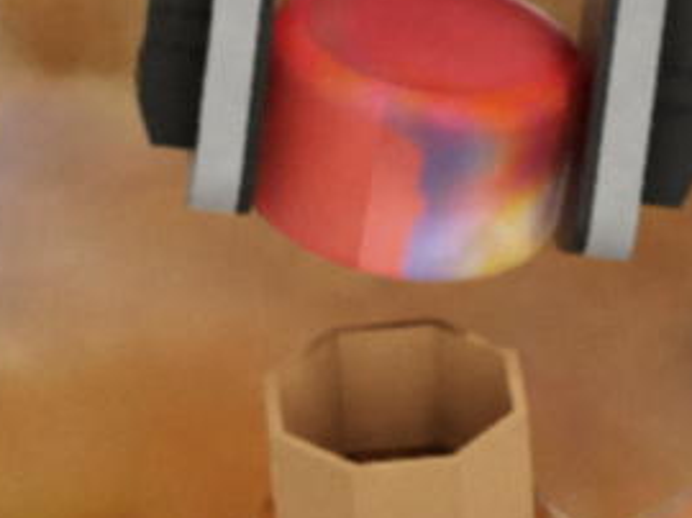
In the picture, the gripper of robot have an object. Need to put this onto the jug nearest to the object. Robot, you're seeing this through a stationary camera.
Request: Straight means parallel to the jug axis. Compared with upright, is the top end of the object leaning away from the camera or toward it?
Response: away
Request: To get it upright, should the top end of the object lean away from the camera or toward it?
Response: toward
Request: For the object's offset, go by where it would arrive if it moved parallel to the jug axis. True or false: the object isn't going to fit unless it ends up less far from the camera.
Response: True
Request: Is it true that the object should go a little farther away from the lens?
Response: No
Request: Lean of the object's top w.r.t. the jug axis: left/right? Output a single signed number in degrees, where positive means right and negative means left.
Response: 11
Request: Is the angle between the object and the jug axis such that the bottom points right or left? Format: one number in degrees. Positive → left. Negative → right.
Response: 11
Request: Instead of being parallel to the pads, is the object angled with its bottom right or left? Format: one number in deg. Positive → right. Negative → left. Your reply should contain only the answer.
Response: 0
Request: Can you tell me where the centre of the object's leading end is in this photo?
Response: (399, 206)
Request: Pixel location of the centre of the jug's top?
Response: (393, 392)
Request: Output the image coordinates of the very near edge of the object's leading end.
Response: (406, 285)
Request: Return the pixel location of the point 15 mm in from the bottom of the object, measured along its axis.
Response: (418, 88)
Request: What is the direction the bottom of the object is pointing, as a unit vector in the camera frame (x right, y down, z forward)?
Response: [-0.12, 0.88, 0.46]
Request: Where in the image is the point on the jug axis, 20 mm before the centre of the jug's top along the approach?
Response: (384, 240)
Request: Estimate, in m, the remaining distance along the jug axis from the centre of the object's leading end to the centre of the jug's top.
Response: 0.009 m
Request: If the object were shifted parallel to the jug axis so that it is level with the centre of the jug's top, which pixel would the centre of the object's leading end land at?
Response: (403, 271)
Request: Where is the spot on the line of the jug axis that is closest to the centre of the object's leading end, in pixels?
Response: (389, 326)
